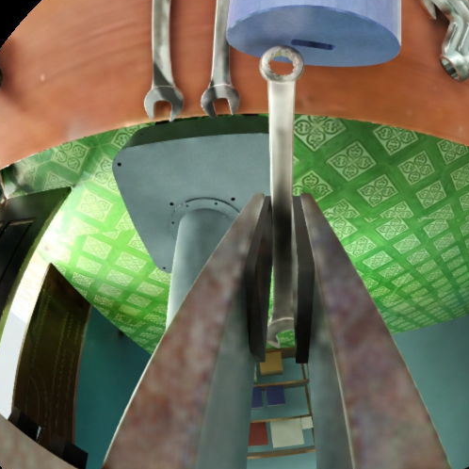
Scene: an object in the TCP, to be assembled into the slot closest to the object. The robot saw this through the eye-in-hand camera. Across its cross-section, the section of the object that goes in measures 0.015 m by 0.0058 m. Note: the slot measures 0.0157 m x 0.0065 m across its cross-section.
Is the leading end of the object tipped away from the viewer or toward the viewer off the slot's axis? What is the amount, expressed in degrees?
Away, 1 deg
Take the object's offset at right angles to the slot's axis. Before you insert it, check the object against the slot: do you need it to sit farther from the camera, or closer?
Farther
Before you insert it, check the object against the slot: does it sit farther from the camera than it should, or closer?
Closer
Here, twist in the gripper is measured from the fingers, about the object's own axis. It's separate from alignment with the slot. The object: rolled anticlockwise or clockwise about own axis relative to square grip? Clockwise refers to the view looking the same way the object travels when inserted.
Clockwise
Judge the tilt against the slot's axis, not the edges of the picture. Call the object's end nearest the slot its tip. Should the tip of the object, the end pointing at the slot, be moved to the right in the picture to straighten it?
Yes
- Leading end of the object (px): [281, 46]
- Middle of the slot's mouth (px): [312, 44]
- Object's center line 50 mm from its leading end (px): [282, 181]
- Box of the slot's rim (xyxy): [289, 38, 337, 50]
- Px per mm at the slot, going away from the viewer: 0.9
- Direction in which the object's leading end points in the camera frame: [0.00, -0.88, -0.47]
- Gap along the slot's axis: 3.0 mm
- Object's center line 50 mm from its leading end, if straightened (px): [273, 181]
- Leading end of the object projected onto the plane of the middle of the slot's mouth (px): [282, 39]
